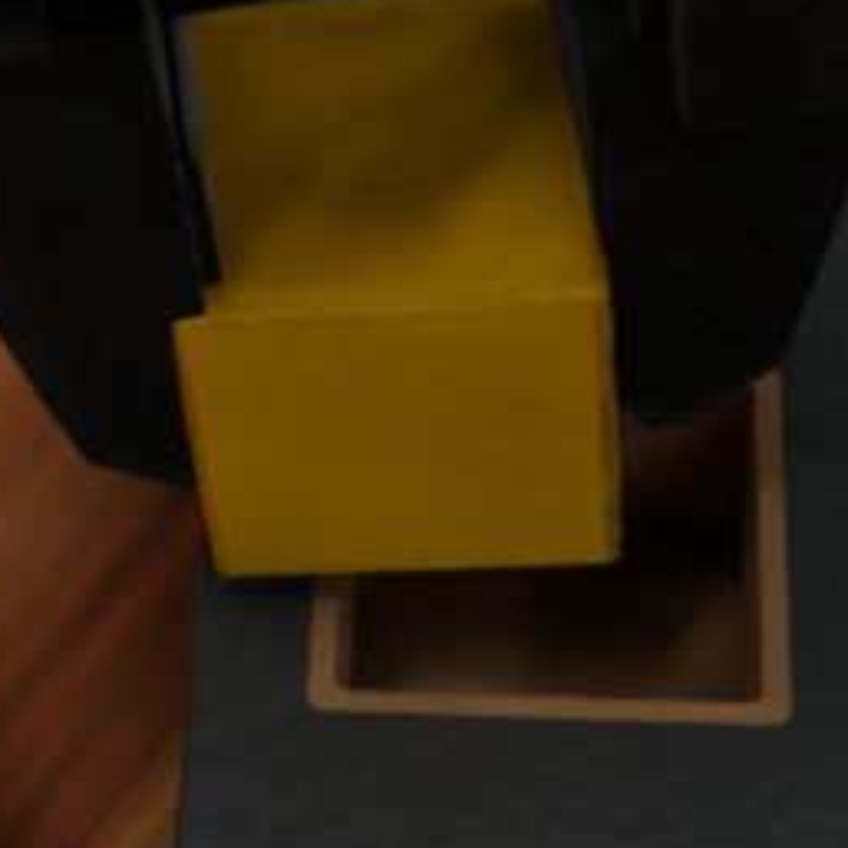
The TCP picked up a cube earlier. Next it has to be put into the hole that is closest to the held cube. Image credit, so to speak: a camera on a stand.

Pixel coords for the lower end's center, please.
(417, 416)
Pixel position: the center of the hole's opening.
(550, 532)
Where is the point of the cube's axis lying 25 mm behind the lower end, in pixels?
(389, 188)
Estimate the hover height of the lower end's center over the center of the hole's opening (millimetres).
4.0 mm
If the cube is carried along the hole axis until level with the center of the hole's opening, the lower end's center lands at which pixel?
(418, 452)
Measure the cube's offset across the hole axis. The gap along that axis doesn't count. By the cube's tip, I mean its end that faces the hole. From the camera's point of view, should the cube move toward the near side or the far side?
Toward the near side.
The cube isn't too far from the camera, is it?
Yes, it is.
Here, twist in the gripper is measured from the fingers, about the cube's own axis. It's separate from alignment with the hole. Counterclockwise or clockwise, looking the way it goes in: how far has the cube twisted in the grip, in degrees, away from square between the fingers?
clockwise, 7 degrees
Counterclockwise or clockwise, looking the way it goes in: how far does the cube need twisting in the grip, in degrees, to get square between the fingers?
counterclockwise, 7 degrees
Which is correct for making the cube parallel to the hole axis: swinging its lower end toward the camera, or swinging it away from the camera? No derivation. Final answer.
toward
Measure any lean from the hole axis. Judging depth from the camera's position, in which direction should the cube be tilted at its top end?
Away from the camera's position
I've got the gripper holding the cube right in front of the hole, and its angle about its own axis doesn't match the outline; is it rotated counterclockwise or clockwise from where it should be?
It's rotated 2° counterclockwise from where it should be.
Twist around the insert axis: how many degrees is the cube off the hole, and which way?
2°, counterclockwise
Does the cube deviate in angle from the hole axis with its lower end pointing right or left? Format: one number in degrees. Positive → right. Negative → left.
3
